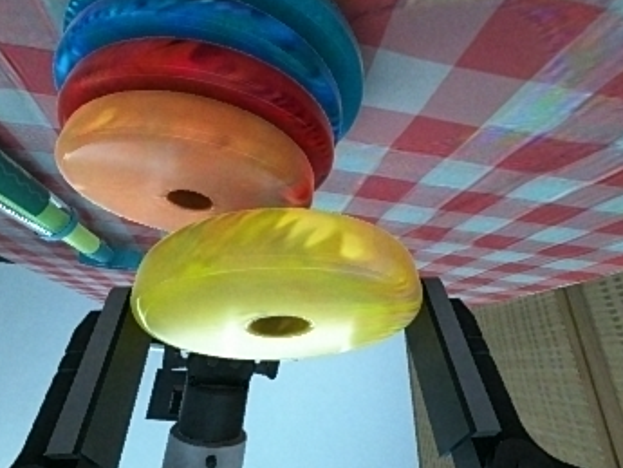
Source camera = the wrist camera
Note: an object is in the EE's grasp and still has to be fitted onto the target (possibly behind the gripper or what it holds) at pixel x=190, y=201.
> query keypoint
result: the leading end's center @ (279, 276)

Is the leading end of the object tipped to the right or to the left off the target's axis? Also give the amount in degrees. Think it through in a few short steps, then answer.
Leading end at (279, 276)
10 mm back along its center line: (279, 310)
If it were straight, that would be at (276, 312)
The difference has a component of 2.2 px to the right
At about 3.51 px/mm, that's 2.2 / 3.51 = 0.6 mm
Its rear end leans asin(0.6 / 10) = 3° that way, so its leading end points to the left
Final answer: left, 3°

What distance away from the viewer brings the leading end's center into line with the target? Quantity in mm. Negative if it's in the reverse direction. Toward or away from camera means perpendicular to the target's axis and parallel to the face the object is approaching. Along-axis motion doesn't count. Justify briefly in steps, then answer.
Leading end at (279, 276), target at (190, 201)
Gap along the axis ≈ 25.5 mm
Pushed straight on, it lands at (287, 198)
Its miss has a component of 17.7 px toward the viewer
Scale that way ≈ 1.17 px/mm
Offset = 17.7 / 1.17 = 15.1 mm
Final answer: 15.1

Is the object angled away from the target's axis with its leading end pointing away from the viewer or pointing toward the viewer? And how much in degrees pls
away, 12°

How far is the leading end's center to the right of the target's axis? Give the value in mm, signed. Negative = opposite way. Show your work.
Leading end at (279, 276), target at (190, 201)
Gap along the axis ≈ 25.5 mm
Pushed straight on, it lands at (287, 198)
Its miss has a component of 95.3 px to the right
Scale that way ≈ 2.92 px/mm
Offset = 95.3 / 2.92 = 32.6 mm
Final answer: 32.6

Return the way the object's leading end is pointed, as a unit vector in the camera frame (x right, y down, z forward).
[-0.04, -0.74, 0.67]
